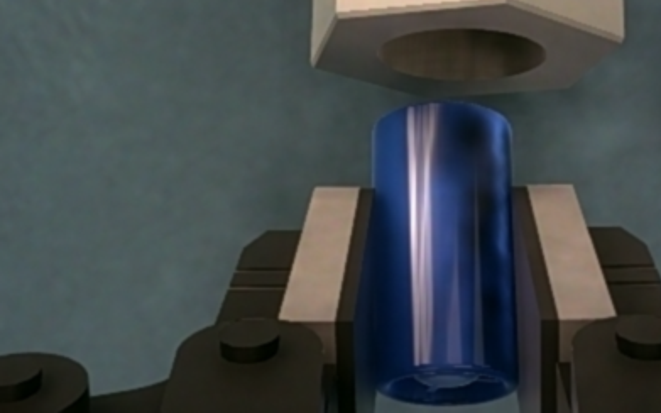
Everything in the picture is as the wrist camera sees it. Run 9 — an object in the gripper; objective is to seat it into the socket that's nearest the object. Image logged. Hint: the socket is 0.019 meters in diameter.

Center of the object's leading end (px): (441, 130)
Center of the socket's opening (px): (461, 55)
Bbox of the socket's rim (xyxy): [377, 28, 547, 80]
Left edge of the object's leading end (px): (372, 131)
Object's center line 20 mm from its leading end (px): (445, 296)
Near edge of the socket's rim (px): (462, 28)
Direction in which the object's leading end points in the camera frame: [0.00, -0.87, 0.50]
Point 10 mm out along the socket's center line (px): (461, 143)
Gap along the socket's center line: 6.1 mm
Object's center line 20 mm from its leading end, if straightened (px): (439, 303)
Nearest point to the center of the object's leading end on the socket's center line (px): (461, 108)
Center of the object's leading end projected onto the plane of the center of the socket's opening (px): (442, 81)
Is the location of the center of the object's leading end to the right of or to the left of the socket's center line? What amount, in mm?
2.2 mm left
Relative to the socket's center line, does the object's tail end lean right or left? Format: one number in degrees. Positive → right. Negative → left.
+2
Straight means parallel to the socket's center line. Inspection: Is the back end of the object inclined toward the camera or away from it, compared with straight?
The back end is inclined 10° toward the camera.
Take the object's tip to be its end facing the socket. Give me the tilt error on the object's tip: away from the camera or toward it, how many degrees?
Away from the camera, 10°
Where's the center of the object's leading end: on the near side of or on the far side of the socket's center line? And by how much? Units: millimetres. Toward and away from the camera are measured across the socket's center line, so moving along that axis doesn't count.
9.8 mm to the far side
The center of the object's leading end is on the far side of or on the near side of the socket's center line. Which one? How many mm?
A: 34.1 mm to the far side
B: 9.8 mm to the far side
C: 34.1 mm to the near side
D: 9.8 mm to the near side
B
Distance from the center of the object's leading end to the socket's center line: 10.1 mm
